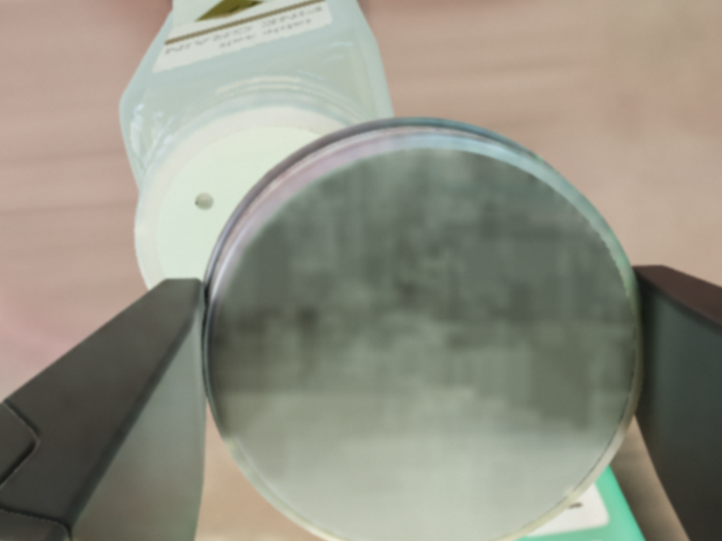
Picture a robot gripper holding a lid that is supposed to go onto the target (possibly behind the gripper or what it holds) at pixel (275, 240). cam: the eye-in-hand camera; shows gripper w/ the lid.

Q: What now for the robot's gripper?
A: Swing the lid's rear end 12.1° further from the camera, pivoting on its leading end. Move the lid 14.4 mm to the left and 1.8 mm further from the camera. Then slide it straight on.

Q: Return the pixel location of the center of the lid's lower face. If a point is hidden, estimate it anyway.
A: (408, 325)

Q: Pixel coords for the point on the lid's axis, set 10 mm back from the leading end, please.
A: (421, 353)

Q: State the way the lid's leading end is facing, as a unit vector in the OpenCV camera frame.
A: [0.05, -0.12, 0.99]

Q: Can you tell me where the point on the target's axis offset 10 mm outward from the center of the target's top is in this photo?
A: (276, 270)

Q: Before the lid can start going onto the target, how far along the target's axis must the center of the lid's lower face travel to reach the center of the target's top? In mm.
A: 31.9 mm

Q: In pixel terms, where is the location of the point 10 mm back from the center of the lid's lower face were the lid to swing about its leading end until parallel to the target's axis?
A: (420, 373)

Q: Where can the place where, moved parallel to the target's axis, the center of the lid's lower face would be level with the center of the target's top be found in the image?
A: (379, 215)
